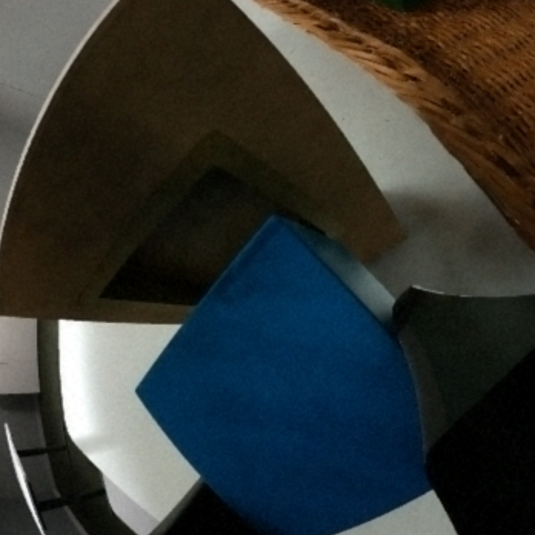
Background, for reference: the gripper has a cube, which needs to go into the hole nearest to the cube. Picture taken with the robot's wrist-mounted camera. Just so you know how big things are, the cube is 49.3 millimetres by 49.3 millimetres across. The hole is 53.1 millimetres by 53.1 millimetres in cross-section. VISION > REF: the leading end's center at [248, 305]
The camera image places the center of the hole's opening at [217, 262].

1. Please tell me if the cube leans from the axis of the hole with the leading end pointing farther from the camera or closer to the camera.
closer
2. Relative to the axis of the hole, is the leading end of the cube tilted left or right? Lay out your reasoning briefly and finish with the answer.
Leading end at [248, 305]
30 mm back along its center line: [331, 397]
If it were straight, that would be at [295, 421]
The difference has a component of 42.9 px right
At about 4.3 px/mm, that's 42.9 / 4.3 = 10.0 mm
Its back end leans asin(10.0 / 30) = 19° that way, so its leading end points left
Answer: left
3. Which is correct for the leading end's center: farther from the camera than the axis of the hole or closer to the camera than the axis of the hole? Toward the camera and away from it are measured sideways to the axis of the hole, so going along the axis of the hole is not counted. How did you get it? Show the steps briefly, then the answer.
Leading end at [248, 305], hole at [217, 262]
Gap along the axis ≈ 18.4 mm
Pushed straight in, it lands at [226, 244]
Its miss has a component of 13.3 px closer to the camera
Scale that way ≈ 1.78 px/mm
Offset = 13.3 / 1.78 = 7.5 mm
Answer: closer
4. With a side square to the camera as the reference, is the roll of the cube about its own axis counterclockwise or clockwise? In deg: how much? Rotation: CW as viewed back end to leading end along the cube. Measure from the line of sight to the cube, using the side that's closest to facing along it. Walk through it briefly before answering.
Across its leading end, its midline runs from [197, 362] to [317, 231]
Square to the camera, that would run from [176, 368] to [322, 243]
So it's rolled about 26° counterclockwise
Answer: 26° counterclockwise
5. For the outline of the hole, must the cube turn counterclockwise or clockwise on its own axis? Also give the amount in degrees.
3° counterclockwise
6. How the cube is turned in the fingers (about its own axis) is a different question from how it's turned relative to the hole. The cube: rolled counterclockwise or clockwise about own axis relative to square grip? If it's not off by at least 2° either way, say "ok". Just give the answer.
ok
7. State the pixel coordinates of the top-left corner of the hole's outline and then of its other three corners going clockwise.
[214, 164], [328, 234], [220, 308], [98, 297]
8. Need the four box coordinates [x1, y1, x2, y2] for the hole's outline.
[98, 164, 328, 308]
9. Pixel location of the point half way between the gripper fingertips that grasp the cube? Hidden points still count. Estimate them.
[336, 403]
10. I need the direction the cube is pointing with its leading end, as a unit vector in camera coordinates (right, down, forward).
[-0.66, -0.72, 0.20]
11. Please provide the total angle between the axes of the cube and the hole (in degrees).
20
